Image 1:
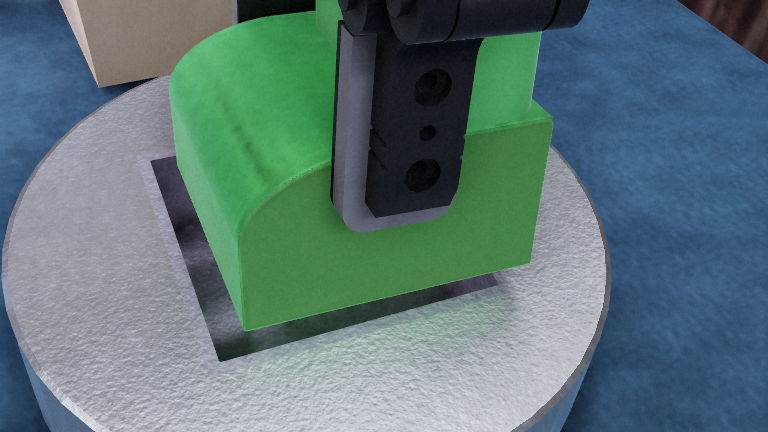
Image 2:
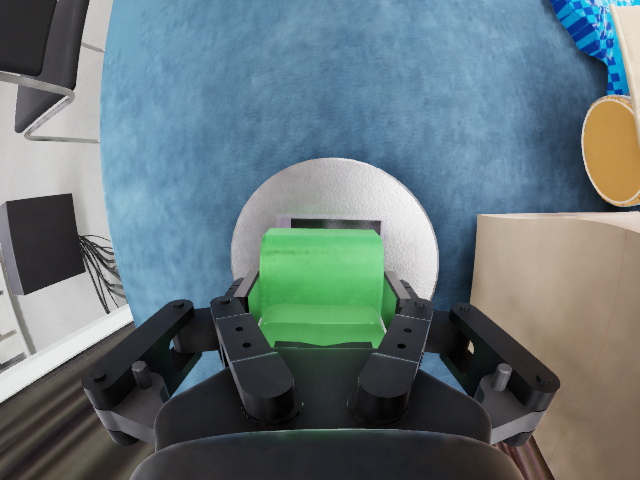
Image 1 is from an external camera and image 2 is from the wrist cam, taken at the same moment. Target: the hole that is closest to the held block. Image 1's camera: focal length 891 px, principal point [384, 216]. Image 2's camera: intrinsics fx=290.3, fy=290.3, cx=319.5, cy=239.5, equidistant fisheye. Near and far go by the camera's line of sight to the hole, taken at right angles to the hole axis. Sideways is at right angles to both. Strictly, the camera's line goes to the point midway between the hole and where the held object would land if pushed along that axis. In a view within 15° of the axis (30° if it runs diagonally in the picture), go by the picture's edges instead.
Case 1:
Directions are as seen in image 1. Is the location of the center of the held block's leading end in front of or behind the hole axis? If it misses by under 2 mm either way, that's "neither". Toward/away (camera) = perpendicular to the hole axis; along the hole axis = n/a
in front

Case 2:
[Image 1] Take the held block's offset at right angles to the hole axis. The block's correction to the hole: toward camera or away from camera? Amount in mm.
Away from camera, 2.9 mm.

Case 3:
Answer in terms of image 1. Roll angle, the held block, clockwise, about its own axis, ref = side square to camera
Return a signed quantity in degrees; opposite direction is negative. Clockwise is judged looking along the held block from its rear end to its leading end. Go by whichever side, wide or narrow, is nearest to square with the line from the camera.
-20

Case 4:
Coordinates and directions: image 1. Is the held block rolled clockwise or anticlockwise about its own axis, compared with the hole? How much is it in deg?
1 degree clockwise

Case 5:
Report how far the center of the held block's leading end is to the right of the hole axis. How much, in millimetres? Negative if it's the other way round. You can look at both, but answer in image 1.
5.9

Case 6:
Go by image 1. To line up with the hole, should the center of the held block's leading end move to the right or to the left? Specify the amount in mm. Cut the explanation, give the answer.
5.9 mm left

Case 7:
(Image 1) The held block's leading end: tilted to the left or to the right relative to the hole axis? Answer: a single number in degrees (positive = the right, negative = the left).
2

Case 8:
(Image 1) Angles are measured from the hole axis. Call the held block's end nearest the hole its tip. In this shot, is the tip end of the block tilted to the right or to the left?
It's tilted to the right.

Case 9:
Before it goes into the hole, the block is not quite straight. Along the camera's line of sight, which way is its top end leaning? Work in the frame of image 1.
Away from the camera

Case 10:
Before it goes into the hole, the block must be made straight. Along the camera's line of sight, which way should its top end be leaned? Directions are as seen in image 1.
Toward the camera

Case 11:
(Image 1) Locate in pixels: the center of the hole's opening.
[316, 219]

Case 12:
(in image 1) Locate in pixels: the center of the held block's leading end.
[342, 212]

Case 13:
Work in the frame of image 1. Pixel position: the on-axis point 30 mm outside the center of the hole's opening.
[320, 119]

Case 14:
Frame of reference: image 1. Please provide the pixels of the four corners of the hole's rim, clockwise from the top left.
[149, 160], [388, 113], [499, 284], [219, 362]

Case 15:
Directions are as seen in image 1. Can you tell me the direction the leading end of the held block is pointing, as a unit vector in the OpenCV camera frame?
[-0.04, 0.81, 0.58]

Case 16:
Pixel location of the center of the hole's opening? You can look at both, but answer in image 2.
[330, 269]

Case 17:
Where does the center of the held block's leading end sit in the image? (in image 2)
[320, 278]

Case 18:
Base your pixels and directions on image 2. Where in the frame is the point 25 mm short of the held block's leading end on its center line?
[321, 294]

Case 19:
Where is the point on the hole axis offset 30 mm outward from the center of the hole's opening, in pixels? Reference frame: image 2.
[322, 285]

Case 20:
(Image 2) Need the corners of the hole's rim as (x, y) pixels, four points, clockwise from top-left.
[280, 218], [382, 220], [377, 317], [283, 310]

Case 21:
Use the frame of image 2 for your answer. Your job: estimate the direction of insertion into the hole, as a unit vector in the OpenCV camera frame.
[0.16, -0.19, 0.97]

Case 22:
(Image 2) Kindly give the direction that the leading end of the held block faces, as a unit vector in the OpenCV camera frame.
[0.00, -0.22, 0.98]

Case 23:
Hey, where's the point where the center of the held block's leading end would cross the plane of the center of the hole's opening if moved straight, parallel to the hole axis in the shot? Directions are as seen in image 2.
[322, 275]

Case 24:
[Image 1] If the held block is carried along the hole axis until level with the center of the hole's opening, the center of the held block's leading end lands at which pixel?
[341, 230]
